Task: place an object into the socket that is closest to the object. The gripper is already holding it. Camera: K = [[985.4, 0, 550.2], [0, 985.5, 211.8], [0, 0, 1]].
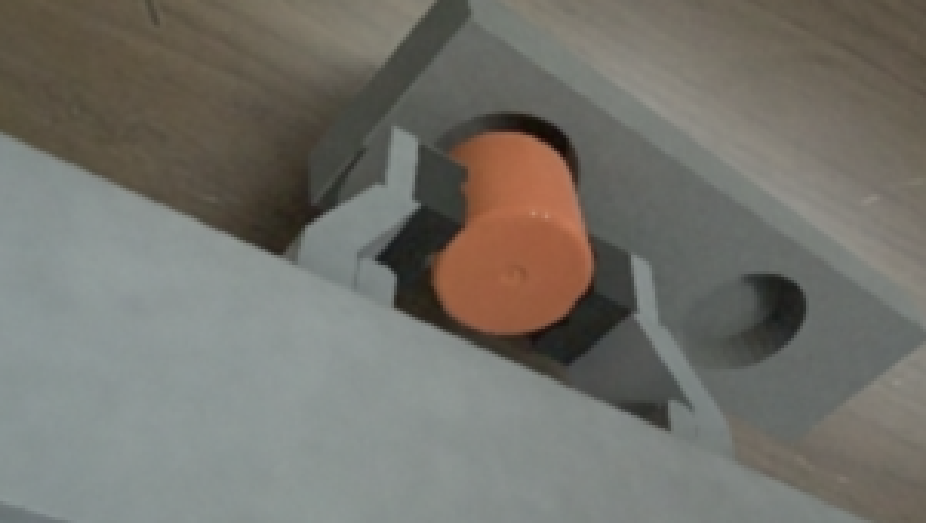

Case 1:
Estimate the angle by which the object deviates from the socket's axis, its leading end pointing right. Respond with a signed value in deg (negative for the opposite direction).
3
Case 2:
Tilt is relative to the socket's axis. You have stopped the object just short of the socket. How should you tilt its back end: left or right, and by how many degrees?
Right, 3°
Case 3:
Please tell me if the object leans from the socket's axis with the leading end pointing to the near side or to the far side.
Far side
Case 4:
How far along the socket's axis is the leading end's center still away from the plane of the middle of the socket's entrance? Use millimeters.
4.1 mm
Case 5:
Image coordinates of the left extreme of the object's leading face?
[430, 210]
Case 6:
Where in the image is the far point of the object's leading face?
[515, 250]
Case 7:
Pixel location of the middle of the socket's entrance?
[499, 182]
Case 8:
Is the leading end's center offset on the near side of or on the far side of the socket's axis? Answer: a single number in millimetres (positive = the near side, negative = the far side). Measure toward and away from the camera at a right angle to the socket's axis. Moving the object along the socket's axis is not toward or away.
0.2
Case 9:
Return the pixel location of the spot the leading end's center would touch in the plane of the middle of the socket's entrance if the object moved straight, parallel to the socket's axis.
[497, 181]
